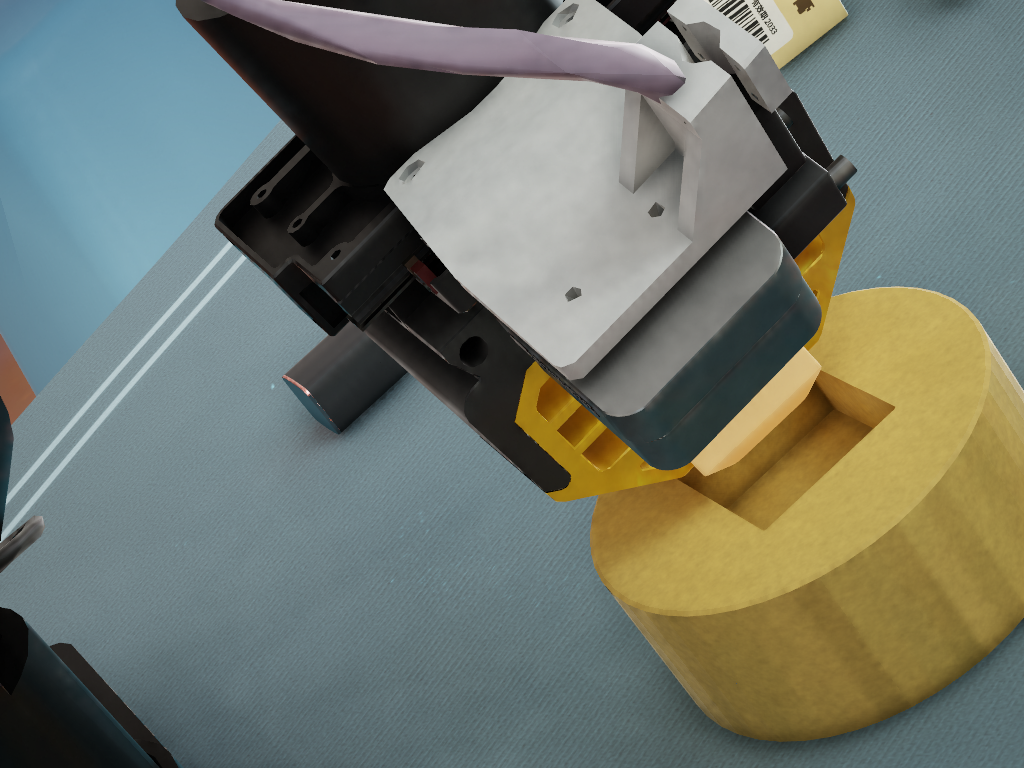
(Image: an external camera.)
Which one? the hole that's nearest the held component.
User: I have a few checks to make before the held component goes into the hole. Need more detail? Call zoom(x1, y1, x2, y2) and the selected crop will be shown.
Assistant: zoom(574, 180, 1024, 630)
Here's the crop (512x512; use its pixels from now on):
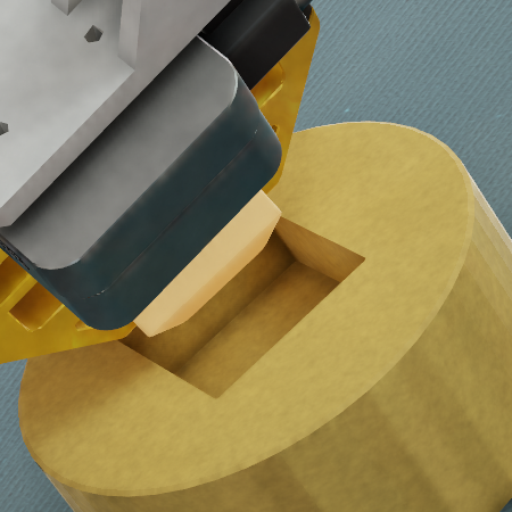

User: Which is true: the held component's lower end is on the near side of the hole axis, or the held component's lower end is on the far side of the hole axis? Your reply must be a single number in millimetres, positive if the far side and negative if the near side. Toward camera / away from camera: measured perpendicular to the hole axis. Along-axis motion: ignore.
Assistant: +10.0

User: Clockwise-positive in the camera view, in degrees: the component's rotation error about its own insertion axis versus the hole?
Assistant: 11°

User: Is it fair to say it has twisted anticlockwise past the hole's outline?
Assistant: No

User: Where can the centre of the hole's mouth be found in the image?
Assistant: [238, 299]

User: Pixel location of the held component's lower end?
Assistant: [200, 259]

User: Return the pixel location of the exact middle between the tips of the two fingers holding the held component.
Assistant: [191, 250]

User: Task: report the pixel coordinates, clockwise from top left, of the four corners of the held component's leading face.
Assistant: [121, 282], [228, 181], [283, 234], [171, 340]

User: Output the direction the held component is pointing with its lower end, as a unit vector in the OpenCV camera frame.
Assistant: [0.63, 0.63, 0.45]

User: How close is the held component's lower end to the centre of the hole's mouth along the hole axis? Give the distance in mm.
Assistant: 5.5 mm

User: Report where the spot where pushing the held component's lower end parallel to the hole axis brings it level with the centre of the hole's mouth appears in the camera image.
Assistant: [215, 280]

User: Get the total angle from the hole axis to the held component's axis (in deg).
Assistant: 7°
